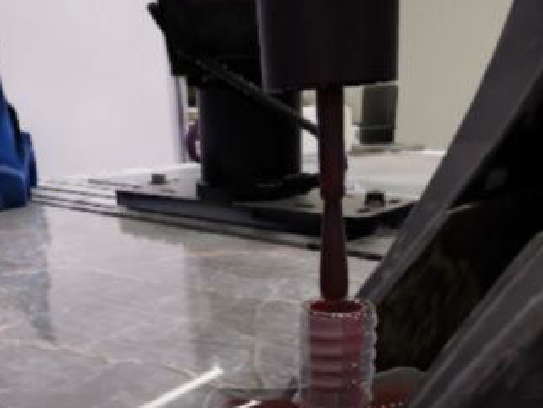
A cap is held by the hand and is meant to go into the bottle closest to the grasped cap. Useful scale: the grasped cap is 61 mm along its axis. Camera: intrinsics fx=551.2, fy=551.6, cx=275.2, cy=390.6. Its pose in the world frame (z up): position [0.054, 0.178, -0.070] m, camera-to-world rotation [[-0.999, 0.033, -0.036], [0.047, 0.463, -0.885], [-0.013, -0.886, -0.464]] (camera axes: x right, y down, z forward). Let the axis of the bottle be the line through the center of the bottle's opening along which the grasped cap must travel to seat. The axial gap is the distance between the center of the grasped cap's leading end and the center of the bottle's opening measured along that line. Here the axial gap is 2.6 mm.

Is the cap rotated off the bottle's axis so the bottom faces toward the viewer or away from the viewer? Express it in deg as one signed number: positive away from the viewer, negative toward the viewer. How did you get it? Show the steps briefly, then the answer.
If it were straight, the cap would be seen about 72° from end-on
It's seen about 72° from end-on
Its top leans 72 - 72 = 0°
Answer: 0

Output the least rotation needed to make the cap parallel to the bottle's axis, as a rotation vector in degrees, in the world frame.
[-1, -3, 0]

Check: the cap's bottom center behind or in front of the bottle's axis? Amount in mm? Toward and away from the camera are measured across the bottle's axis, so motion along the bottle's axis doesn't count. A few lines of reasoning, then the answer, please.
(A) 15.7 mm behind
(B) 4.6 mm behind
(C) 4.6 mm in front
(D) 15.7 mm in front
Bottom at (334, 299), bottle at (336, 306)
Gap along the axis ≈ 2.6 mm
Pushed straight in, it lands at (333, 317)
Its miss has a component of 11.2 px toward the viewer
Scale that way ≈ 2.41 px/mm
Offset = 11.2 / 2.41 = 4.6 mm
Answer: C

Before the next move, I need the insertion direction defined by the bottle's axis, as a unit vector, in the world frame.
[0.00, 0.00, -1.00]

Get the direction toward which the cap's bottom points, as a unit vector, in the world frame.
[-0.06, 0.01, -1.00]

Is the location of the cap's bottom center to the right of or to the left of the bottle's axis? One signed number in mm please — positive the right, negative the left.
-0.3

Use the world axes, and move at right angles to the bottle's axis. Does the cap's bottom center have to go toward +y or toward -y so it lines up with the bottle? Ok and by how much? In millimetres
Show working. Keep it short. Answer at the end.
Move to the right ≈ 0.3 mm, along [-0.99, 0.15, 0.00]
Move away from the viewer ≈ 4.6 mm, along [-0.15, -0.99, 0.00]
y: 0.3 × 0.15 + 4.6 × -0.99 = -4.5 mm
Answer: 4.5 mm -y

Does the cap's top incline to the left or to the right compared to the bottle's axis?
Left

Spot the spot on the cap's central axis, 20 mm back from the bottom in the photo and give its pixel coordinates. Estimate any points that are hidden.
(330, 134)

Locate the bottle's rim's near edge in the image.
(336, 314)

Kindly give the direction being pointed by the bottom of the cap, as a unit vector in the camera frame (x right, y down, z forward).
[0.07, 0.89, 0.45]
